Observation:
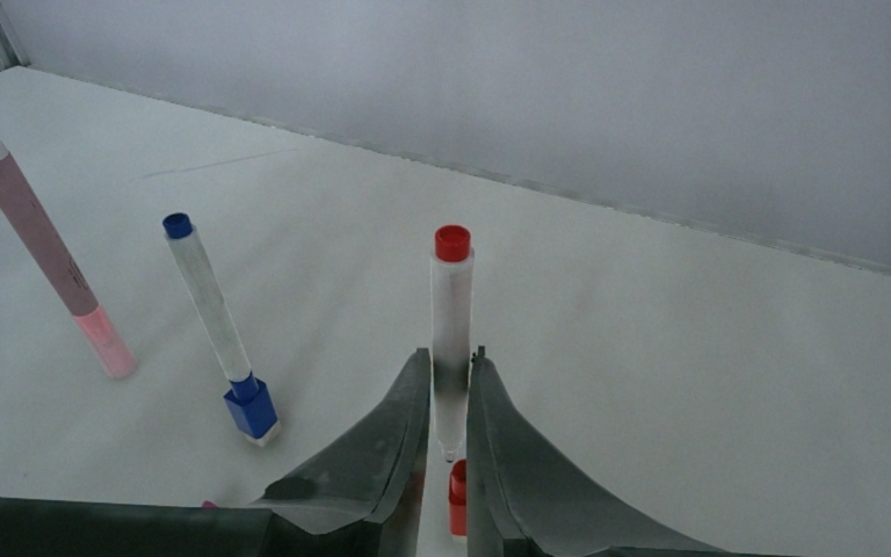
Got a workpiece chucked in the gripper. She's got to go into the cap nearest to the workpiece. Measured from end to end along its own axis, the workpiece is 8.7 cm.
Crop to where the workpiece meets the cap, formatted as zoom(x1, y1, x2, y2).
zoom(370, 390, 490, 510)
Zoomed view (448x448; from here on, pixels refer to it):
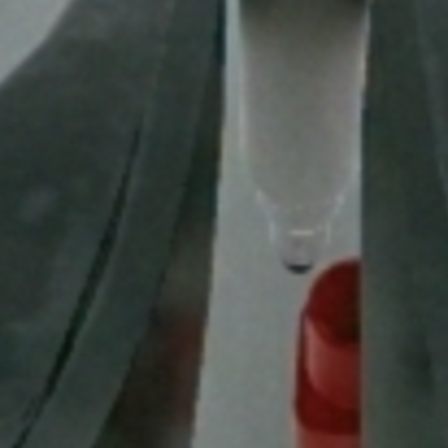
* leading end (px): (299, 263)
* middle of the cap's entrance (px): (358, 303)
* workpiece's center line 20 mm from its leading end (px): (301, 122)
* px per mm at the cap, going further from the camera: 10.7
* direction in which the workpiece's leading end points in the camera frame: [0.00, 0.75, 0.66]
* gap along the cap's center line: 10.1 mm
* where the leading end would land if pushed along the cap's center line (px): (300, 325)
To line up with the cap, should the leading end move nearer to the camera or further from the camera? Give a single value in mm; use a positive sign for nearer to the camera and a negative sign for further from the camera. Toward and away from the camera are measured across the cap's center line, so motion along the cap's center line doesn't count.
-2.1
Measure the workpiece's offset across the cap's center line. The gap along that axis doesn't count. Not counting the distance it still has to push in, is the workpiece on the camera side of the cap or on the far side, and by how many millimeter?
On the camera side, 2.1 mm.
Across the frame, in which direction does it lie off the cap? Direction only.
left
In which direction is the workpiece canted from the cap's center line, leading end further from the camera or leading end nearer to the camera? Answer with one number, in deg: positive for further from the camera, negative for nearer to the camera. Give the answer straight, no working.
0
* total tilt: 1°
